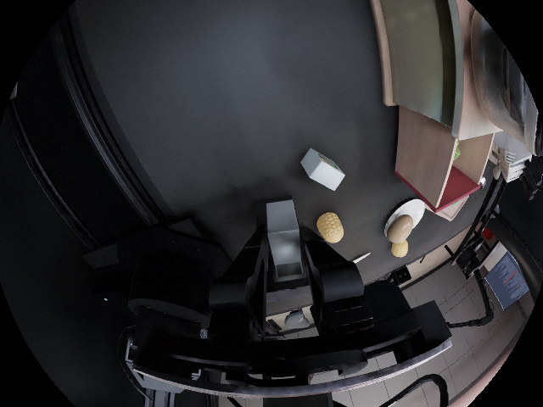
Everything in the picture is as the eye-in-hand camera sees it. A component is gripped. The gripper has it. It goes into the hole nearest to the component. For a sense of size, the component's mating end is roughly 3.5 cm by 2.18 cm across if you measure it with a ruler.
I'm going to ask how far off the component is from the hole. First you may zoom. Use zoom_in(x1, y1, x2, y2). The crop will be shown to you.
zoom_in(230, 210, 340, 320)
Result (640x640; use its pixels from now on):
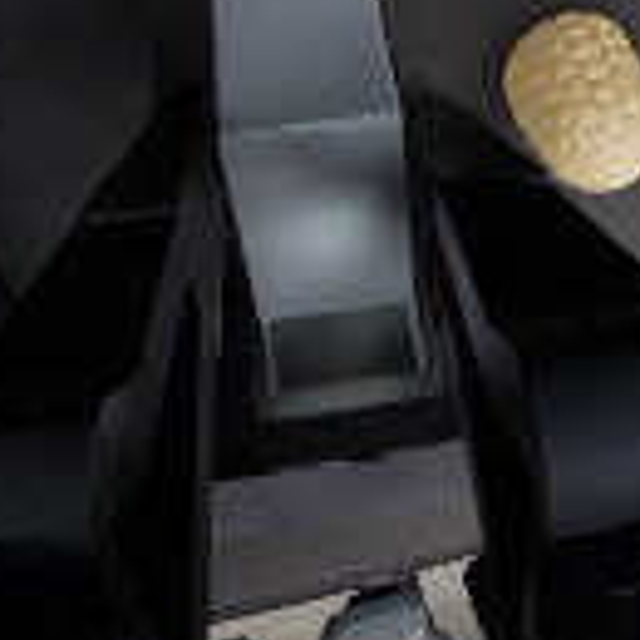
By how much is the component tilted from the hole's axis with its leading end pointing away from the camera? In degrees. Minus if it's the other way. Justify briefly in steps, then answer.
If it were straight, the component would be seen about 38° from end-on
It's seen about 40° from end-on
Its back end leans 40 - 38 = 2° further from the camera, so its leading end points nearer to the camera
Answer: -2
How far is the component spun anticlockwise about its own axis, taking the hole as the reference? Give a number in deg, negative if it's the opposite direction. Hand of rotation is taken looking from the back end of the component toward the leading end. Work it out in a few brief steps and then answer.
Across its leading end, its midline runs from (253, 227) to (395, 207)
Matched to the hole, that would run from (253, 229) to (395, 206)
So it's rolled about 1° clockwise
Answer: -1
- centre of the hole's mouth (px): (333, 280)
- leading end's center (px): (324, 218)
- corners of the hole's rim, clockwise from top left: (249, 201), (389, 179), (429, 369), (269, 394)
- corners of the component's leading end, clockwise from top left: (247, 141), (379, 122), (413, 305), (260, 326)
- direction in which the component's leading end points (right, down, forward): [0.14, 0.79, 0.59]
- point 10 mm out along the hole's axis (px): (328, 241)
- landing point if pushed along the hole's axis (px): (331, 272)
